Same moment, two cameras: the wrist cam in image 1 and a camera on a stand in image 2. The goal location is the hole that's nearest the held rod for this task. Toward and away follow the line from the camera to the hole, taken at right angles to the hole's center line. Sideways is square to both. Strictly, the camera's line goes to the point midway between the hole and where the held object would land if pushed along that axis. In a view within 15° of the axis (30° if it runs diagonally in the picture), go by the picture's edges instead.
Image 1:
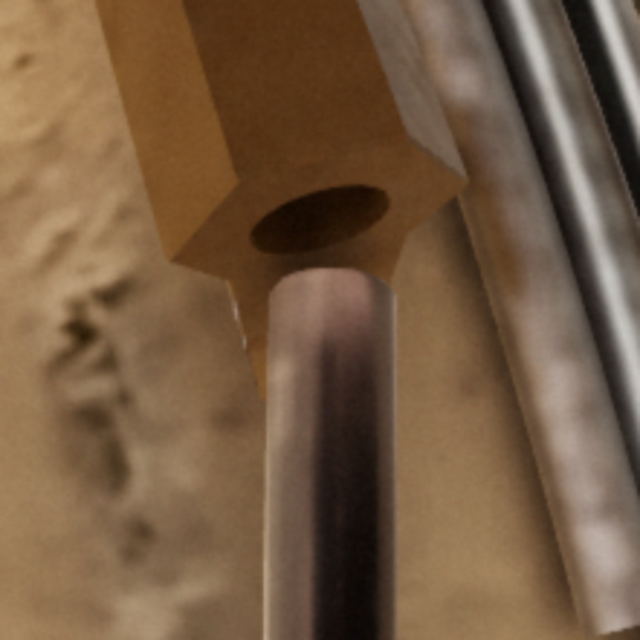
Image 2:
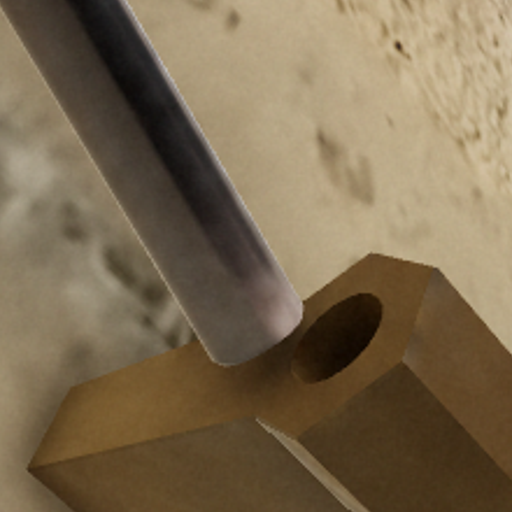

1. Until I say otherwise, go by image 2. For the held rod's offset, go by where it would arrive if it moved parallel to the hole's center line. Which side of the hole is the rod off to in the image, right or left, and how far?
Left, 6.4 mm
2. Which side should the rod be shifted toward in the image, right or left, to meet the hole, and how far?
Right, 6.4 mm
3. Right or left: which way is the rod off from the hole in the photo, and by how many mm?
Left, 6.4 mm
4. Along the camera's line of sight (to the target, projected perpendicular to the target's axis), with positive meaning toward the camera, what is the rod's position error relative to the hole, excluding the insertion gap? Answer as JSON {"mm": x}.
{"mm": -6.5}
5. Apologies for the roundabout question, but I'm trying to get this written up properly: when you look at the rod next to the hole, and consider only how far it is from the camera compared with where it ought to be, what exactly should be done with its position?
Move it closer to the camera
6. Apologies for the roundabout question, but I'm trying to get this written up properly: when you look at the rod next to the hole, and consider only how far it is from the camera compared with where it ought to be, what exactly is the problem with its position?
It's too far from the camera
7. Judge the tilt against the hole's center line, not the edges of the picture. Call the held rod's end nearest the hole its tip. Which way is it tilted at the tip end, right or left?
left
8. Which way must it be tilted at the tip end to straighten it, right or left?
right
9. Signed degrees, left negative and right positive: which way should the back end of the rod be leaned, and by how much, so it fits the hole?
-13°
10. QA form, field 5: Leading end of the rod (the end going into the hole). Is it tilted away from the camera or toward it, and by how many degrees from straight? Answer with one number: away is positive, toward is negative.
-11°
